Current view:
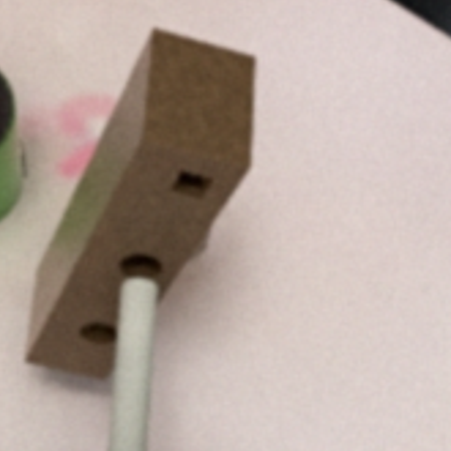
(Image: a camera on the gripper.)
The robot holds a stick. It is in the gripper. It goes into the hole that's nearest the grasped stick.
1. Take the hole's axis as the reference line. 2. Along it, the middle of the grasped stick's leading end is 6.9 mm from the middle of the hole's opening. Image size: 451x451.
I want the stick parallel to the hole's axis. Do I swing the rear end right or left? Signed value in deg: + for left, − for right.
1
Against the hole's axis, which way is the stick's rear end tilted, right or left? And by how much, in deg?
Right, 1°
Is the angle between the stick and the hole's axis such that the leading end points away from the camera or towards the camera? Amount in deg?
Towards, 5°
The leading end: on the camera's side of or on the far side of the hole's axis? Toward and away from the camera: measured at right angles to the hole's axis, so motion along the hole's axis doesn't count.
Camera's side
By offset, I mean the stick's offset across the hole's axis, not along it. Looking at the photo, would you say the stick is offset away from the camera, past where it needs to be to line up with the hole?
No
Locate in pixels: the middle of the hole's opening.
(140, 267)
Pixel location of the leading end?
(139, 285)
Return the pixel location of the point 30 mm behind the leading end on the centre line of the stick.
(130, 412)
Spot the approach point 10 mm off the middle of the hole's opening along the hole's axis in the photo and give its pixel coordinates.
(137, 304)
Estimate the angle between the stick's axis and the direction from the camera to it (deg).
62°
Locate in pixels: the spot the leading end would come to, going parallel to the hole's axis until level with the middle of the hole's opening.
(142, 259)
